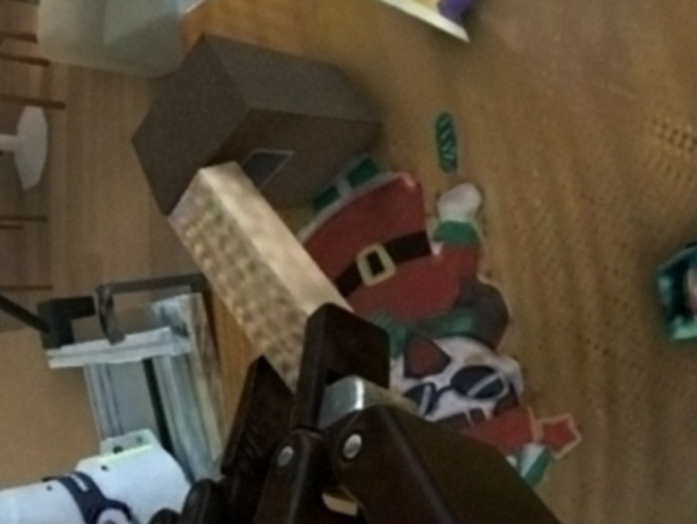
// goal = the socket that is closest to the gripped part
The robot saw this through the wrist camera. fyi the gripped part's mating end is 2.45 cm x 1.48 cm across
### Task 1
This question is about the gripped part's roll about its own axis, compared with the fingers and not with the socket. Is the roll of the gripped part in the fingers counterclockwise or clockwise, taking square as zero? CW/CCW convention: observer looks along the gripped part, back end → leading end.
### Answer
Counterclockwise
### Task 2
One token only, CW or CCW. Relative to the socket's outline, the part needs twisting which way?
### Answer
CW
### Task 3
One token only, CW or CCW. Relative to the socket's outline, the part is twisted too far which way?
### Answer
CCW
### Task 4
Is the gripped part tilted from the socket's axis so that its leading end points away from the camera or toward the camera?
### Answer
Toward
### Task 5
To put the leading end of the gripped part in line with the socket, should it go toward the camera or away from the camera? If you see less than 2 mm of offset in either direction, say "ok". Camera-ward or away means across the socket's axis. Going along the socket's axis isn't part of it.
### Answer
Away
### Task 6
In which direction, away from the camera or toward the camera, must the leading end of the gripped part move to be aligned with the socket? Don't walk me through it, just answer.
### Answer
Away
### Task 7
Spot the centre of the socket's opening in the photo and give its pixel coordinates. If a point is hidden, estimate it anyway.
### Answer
(249, 179)
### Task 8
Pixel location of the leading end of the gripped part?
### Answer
(200, 190)
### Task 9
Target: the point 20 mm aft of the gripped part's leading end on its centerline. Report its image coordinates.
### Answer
(238, 242)
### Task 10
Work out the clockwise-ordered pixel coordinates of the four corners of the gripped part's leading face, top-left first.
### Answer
(198, 168), (235, 159), (201, 209), (166, 219)
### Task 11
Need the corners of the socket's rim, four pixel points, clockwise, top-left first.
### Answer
(254, 152), (290, 153), (245, 203), (208, 204)
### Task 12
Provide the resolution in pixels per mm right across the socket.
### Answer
3.1
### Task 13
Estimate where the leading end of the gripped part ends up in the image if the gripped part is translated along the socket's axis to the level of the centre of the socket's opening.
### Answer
(196, 181)
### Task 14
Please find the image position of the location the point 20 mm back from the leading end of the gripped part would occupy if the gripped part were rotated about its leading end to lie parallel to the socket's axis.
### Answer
(227, 246)
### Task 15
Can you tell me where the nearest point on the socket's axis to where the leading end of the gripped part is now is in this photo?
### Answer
(253, 187)
